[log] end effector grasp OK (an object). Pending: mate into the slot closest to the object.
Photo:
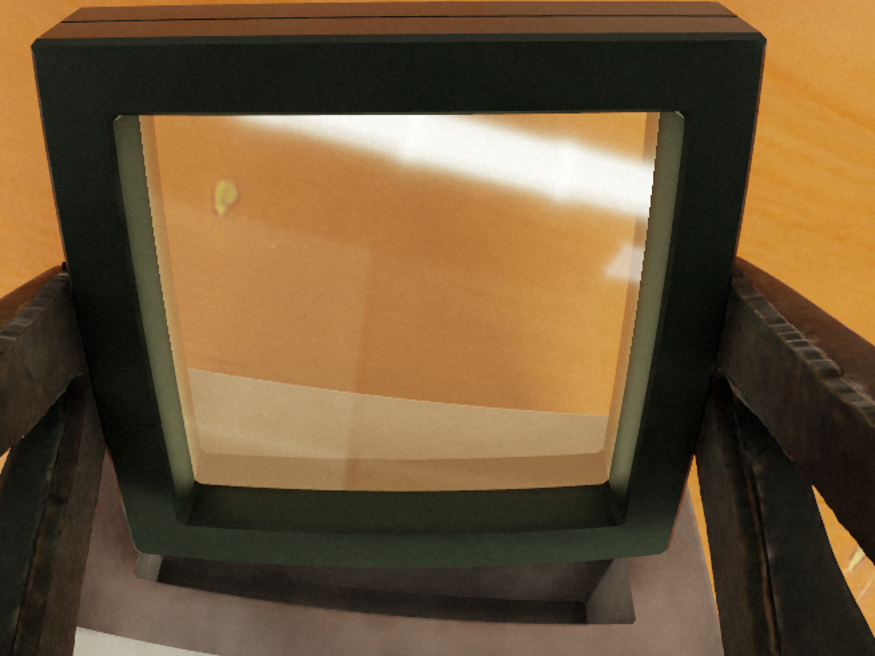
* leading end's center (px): [401, 532]
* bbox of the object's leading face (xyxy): [133, 486, 669, 556]
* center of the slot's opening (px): [391, 570]

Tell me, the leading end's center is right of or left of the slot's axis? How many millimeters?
left, 0.2 mm
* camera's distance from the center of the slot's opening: 13.1 cm

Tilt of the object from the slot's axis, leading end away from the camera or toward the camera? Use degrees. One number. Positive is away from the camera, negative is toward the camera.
-7

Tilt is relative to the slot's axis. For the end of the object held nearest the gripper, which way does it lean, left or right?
left

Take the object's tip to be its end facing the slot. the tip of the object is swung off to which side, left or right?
right
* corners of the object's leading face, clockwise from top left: [156, 486], [648, 487], [669, 556], [133, 555]
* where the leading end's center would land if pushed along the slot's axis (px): [389, 573]
